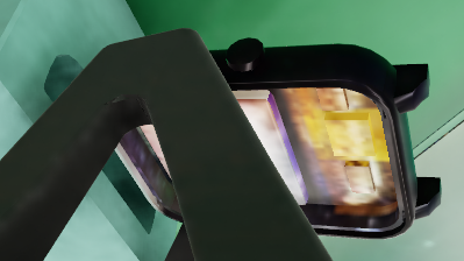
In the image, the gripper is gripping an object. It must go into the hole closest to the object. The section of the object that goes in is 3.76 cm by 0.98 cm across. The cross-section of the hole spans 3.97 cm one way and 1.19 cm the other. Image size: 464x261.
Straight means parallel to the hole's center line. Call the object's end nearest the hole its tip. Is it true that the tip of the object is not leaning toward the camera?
Yes
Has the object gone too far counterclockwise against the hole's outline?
Yes
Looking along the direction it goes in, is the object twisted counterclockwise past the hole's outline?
Yes.
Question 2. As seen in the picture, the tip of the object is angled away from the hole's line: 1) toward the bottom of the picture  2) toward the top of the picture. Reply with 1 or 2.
2
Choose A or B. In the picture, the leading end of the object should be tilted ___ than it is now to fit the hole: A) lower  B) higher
A
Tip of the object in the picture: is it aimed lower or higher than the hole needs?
higher
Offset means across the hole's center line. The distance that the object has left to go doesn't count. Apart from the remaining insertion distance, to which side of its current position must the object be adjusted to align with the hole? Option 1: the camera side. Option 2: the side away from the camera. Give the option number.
2
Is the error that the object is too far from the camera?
No
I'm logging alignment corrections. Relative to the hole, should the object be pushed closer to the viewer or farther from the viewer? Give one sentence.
It should be pushed farther from the viewer.
